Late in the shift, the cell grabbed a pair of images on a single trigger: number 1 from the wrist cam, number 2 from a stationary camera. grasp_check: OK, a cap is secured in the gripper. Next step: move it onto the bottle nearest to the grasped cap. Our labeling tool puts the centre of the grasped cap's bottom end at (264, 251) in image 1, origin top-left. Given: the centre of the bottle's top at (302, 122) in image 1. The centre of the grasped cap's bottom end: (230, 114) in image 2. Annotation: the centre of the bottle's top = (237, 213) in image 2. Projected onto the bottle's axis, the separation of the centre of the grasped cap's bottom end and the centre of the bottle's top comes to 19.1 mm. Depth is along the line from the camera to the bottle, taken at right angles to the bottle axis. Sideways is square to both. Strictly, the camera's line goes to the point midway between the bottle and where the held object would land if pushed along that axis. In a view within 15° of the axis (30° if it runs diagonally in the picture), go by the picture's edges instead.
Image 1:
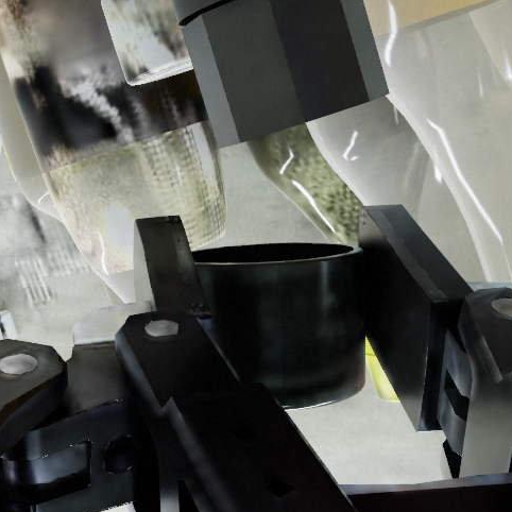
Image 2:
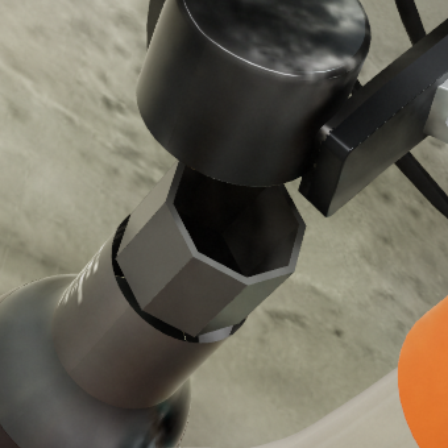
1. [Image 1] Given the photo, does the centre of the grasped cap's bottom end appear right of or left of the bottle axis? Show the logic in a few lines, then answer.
Leading end at (264, 251), bottle at (302, 122)
Gap along the axis ≈ 19.1 mm
Pushed straight on, it lands at (231, 144)
Its miss has a component of 74.1 px left
Scale that way ≈ 6.12 px/mm
Offset = 74.1 / 6.12 = 12.1 mm
Final answer: Left
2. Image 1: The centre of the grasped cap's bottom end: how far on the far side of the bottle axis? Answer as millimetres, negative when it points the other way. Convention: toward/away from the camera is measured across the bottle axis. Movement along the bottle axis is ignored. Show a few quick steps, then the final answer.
Image 1: leading end at (264, 251), bottle at (302, 122)
Image 2: leading end at (230, 114), bottle at (237, 213)
Let g be the gap along the axis, d the offset away from image 1's camera, and s the offset to the right in image 1
s ≈ -12.1 mm
In image 1 it looks 19.1 mm out along the axis: 1.0 g - 0.02 d = 19.1
In image 2 it looks 11.2 mm out along the axis: 0.69 g - 0.73 d - 0.03 s = 11.2
Solving: g = 19.2 mm, d = 3.3 mm
Final answer: +3.3
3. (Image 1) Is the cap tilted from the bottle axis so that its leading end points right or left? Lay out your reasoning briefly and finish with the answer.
Leading end at (264, 251)
20 mm back along its center line: (269, 365)
If it were straight, that would be at (297, 360)
The difference has a component of 28.0 px left
At about 5.8 px/mm, that's 28.0 / 5.8 = 4.8 mm
Its back end leans asin(4.8 / 20) = 14° that way, so its leading end points right
Final answer: Right
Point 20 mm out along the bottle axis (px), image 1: (336, 237)
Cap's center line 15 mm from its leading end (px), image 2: (259, 47)
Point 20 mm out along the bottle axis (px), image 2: (294, 154)
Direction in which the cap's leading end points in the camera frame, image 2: [-0.30, 0.62, 0.73]
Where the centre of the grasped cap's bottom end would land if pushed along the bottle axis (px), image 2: (179, 173)
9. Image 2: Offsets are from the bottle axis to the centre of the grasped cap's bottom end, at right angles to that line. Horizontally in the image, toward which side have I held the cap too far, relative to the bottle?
The left.
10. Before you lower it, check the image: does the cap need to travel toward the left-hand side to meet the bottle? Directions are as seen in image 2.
No
